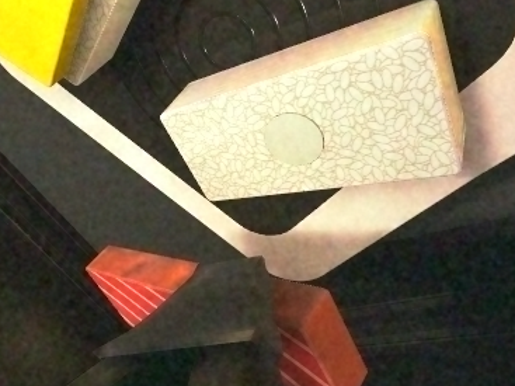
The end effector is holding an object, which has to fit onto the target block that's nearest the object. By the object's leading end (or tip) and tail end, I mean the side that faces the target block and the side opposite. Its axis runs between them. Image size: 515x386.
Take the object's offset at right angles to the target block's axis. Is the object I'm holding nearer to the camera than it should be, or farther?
It's farther than it should be.

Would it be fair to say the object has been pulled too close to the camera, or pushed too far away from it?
pushed

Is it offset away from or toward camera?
Away

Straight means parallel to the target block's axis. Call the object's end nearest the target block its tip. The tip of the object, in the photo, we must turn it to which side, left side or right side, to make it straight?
left

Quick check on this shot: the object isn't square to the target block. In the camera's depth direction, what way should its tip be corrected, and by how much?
Away from the camera, 10°

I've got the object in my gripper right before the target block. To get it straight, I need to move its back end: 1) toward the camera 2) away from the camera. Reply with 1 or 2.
1
